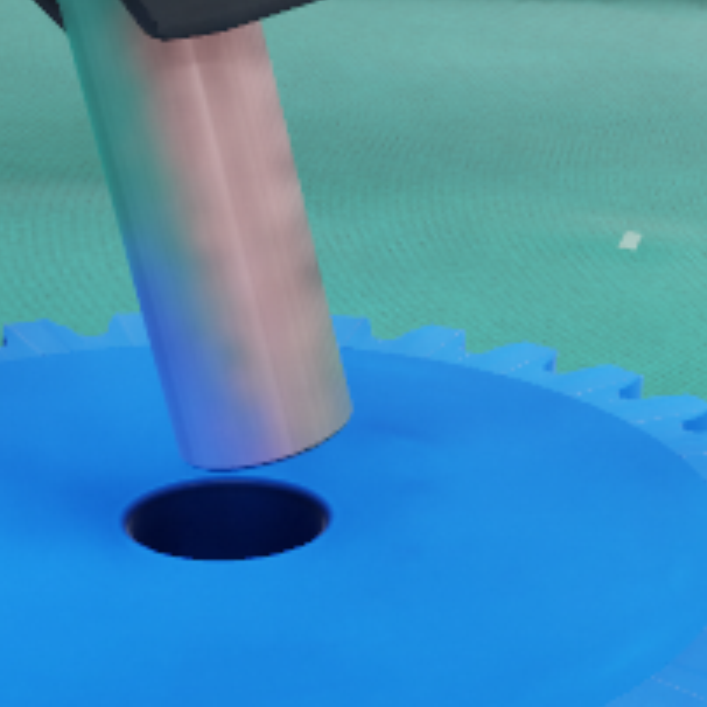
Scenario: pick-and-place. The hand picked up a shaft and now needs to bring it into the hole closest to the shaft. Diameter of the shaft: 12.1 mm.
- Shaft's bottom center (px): (268, 434)
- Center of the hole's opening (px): (228, 516)
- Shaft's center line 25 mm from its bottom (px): (184, 100)
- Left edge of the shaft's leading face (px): (180, 455)
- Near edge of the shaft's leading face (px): (267, 468)
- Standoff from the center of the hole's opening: 0.97 cm
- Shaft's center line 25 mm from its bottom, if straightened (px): (284, 93)
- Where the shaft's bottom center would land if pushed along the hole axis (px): (262, 559)
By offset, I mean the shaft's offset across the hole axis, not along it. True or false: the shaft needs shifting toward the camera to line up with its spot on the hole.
False
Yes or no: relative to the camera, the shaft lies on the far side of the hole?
No
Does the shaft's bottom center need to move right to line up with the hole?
No
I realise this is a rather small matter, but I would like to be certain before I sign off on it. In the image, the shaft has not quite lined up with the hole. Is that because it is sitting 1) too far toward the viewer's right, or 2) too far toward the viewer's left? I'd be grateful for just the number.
1
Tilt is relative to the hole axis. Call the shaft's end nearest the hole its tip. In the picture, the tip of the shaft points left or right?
right
